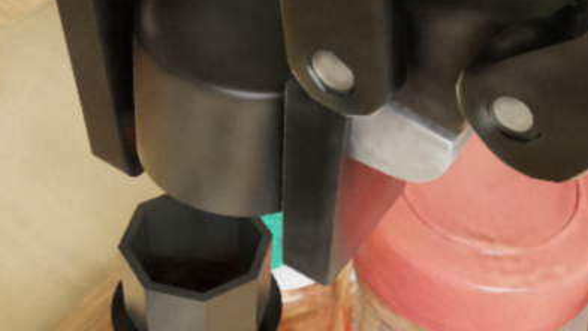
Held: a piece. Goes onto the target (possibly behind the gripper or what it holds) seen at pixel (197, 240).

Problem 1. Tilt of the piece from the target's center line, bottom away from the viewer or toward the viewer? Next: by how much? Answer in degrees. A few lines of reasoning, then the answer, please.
Bottom at [239, 145]
20 mm back along its center line: [251, 20]
If it were straight, that would be at [241, 27]
The difference has a component of 7.2 px away from the viewer
At about 5.56 px/mm, that's 7.2 / 5.56 = 1.3 mm
Its back end leans asin(1.3 / 20) = 4° that way, so its bottom points toward the viewer
=> Toward, 4°

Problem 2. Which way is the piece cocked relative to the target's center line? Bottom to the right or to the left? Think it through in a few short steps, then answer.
Bottom at [239, 145]
20 mm back along its center line: [251, 20]
If it were straight, that would be at [241, 27]
The difference has a component of 10.6 px to the right
At about 8.7 px/mm, that's 10.6 / 8.7 = 1.2 mm
Its back end leans asin(1.2 / 20) = 3° that way, so its bottom points to the left
=> Left

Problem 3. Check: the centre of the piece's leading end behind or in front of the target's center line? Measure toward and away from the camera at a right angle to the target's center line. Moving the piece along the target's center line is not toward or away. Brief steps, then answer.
Bottom at [239, 145], target at [197, 240]
Gap along the axis ≈ 18.9 mm
Pushed straight on, it lands at [238, 234]
Its miss has a component of 5.2 px away from the viewer
Scale that way ≈ 5.4 px/mm
Offset = 5.2 / 5.4 = 1.0 mm
=> Behind
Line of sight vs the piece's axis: 48°
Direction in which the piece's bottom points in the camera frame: [-0.23, 0.68, 0.70]
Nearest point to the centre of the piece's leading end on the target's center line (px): [194, 150]
